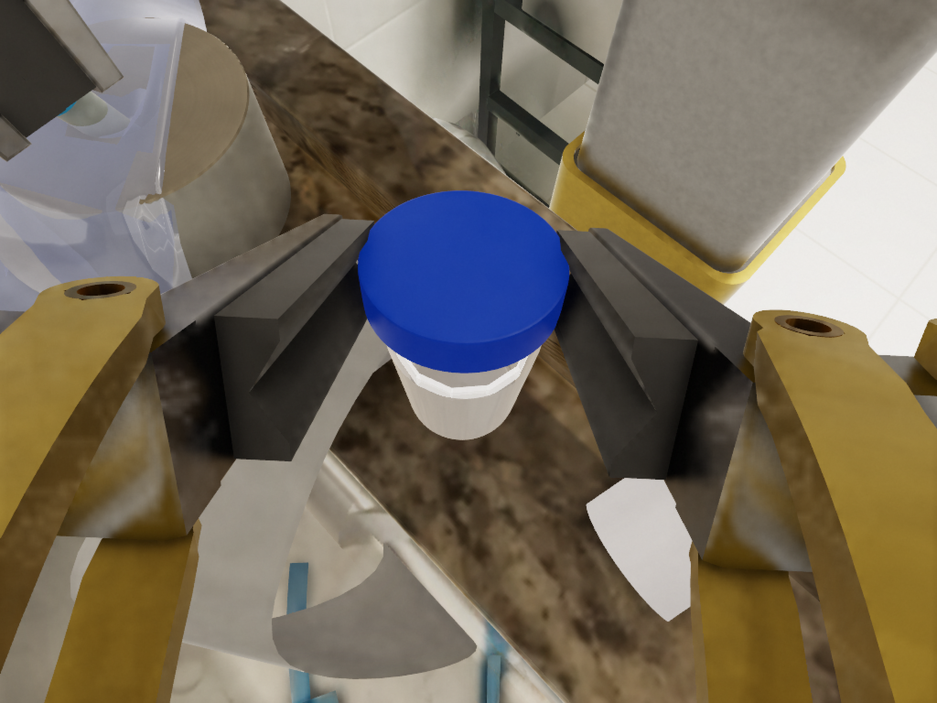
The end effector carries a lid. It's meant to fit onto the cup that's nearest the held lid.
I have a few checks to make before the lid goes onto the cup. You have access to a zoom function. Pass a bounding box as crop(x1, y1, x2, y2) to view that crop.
crop(250, 140, 660, 550)
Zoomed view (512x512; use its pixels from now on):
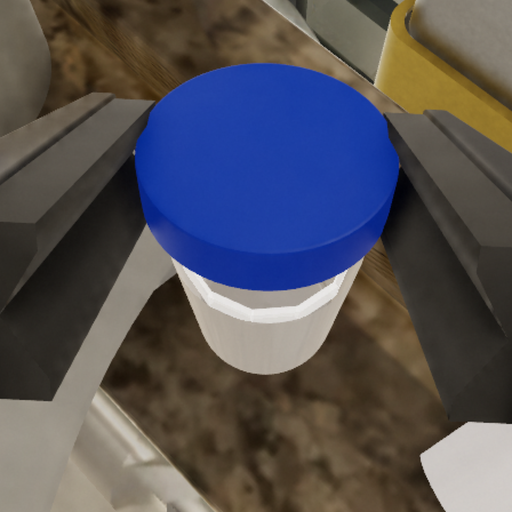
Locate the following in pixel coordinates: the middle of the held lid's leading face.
[266, 186]
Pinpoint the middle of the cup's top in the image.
[267, 231]
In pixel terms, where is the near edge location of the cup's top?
[265, 316]
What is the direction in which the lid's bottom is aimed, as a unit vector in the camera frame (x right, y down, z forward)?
[-0.04, 0.57, 0.82]
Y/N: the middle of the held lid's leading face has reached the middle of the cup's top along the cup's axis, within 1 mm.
no
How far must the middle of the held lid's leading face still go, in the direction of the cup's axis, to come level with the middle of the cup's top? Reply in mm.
26 mm
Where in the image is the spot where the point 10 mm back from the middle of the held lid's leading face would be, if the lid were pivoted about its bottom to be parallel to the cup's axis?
[267, 158]
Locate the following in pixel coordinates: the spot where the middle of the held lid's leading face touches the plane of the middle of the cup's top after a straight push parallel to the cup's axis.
[264, 245]
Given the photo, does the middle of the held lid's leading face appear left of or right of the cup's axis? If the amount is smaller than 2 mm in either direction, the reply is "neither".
neither
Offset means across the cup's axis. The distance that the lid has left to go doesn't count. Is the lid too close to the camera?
Yes.
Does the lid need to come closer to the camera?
No.
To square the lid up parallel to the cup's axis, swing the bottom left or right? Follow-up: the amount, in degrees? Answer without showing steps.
right, 1°
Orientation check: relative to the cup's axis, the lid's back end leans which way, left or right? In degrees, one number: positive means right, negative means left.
1
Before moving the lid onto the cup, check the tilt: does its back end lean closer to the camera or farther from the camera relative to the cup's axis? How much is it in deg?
farther, 12°
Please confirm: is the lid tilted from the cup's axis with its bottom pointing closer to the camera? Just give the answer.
yes
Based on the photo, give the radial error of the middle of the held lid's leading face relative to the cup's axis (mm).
3 mm
